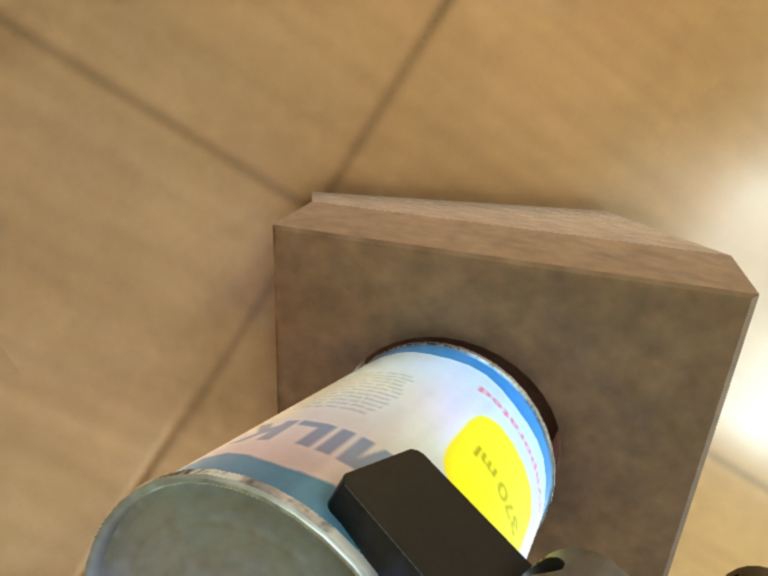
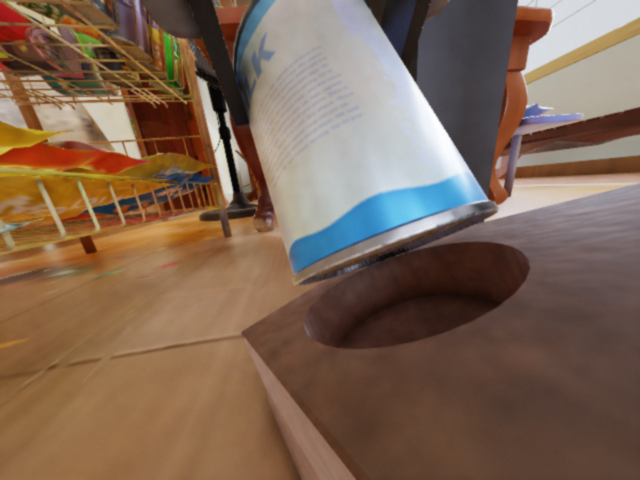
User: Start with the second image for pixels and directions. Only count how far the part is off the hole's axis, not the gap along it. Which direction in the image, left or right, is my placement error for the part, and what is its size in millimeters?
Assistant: Right, 0.9 mm
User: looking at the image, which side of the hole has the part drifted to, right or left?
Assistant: right
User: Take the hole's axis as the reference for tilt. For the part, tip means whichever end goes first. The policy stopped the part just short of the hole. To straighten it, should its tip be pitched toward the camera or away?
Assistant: Its tip should be pitched away from the camera.
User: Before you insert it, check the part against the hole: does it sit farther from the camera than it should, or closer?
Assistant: Farther
